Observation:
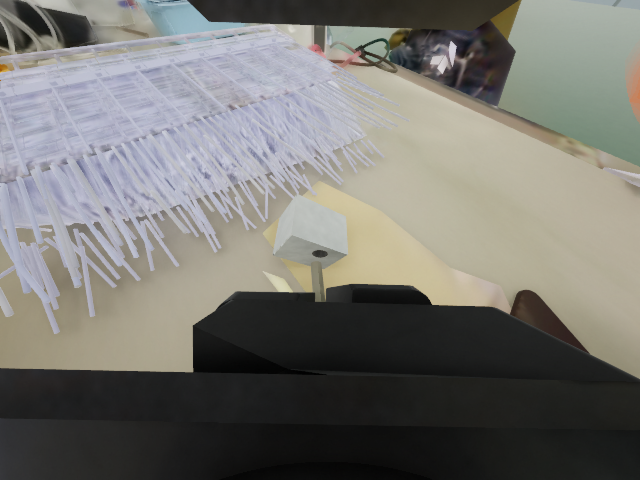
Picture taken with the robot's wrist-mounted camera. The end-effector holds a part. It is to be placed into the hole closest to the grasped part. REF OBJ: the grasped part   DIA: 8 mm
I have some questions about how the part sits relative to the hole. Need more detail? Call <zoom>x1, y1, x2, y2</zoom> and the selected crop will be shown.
<zoom>270, 230, 370, 330</zoom>
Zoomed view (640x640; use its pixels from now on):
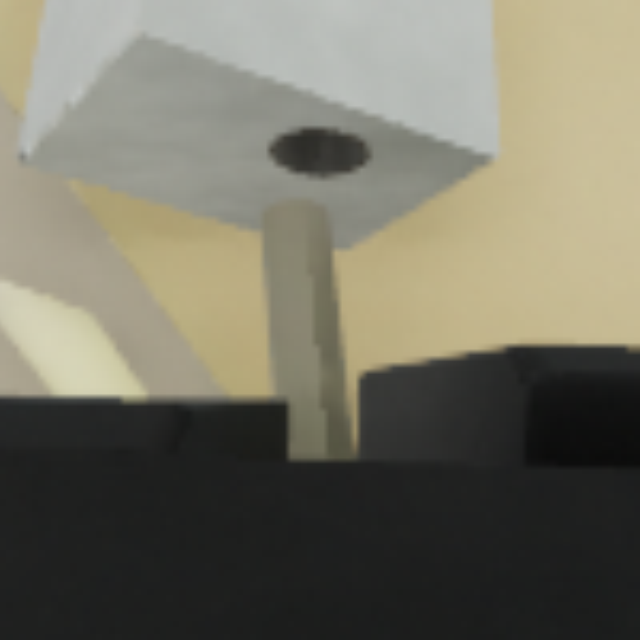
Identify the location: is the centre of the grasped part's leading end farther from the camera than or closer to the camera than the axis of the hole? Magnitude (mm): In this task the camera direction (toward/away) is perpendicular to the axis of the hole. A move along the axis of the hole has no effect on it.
Closer, 3 mm
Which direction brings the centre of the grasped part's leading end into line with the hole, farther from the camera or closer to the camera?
Farther
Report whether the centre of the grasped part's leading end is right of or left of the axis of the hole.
Left
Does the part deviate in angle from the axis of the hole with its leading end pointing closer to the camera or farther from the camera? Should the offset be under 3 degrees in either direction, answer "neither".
neither
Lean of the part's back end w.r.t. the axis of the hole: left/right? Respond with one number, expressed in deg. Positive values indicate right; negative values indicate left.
7
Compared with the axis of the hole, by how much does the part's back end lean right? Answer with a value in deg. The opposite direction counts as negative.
7
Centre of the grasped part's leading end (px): (294, 213)
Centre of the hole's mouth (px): (319, 153)
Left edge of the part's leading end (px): (259, 216)
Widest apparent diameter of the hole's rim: 87 px
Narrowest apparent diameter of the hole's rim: 42 px
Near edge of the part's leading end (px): (294, 198)
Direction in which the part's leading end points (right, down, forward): [-0.09, -0.84, 0.54]
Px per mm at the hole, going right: 8.3
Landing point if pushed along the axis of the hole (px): (297, 140)
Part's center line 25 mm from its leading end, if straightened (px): (284, 432)
